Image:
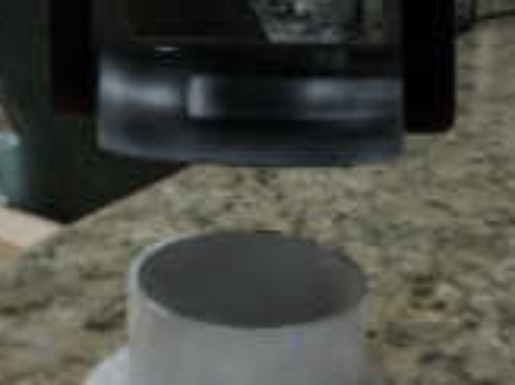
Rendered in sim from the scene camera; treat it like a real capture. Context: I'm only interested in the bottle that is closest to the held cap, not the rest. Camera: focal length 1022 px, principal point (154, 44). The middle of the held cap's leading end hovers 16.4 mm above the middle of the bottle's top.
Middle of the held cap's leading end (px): (249, 148)
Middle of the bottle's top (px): (246, 274)
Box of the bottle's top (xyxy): [127, 228, 368, 333]
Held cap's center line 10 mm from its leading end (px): (251, 73)
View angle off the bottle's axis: 64.9°
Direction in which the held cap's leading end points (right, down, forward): [-0.02, 1.00, 0.01]
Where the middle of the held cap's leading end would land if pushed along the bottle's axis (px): (247, 263)
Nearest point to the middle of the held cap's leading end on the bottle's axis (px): (249, 157)
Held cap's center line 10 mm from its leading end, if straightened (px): (251, 75)
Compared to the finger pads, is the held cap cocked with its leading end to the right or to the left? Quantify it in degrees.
0.5° left
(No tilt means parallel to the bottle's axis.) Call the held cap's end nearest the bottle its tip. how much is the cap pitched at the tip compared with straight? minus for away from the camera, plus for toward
+12.0°
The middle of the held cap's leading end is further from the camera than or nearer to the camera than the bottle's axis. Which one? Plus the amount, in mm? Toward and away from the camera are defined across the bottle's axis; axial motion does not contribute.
3.6 mm further
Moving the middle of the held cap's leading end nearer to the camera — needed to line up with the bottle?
Yes
